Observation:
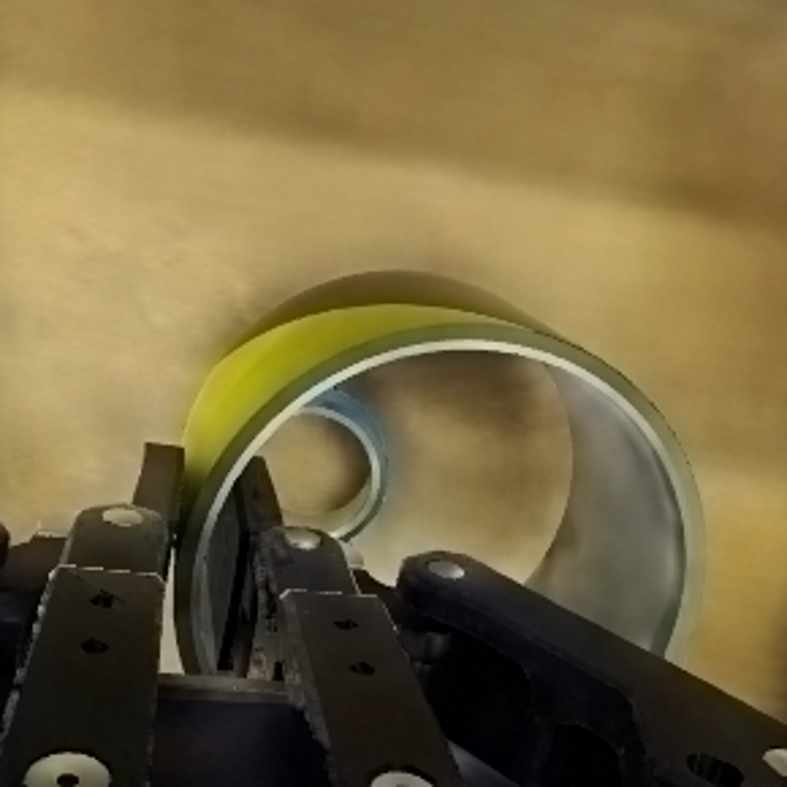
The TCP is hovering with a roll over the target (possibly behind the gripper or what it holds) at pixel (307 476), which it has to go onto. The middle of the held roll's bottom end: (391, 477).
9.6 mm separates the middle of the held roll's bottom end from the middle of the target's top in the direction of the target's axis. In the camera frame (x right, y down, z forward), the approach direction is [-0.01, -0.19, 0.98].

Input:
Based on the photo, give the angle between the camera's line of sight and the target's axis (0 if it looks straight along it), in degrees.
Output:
19
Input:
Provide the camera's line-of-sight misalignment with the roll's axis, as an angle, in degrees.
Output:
23
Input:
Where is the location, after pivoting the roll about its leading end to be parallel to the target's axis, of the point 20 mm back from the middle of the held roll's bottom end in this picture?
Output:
(392, 512)
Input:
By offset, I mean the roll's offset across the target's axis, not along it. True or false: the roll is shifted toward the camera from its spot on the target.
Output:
True
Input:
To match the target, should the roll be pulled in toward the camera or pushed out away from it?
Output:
Pushed out
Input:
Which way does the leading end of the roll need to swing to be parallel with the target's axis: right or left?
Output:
Right
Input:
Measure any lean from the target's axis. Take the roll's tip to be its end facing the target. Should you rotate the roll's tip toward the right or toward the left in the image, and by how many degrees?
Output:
Toward the right, 10°
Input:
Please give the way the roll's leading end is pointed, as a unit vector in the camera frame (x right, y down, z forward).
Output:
[-0.18, -0.20, 0.96]
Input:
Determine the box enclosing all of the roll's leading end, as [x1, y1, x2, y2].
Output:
[177, 269, 590, 668]
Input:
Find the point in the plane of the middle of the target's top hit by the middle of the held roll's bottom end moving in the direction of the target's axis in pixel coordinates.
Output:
(390, 462)
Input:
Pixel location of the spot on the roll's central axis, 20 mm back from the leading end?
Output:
(411, 513)
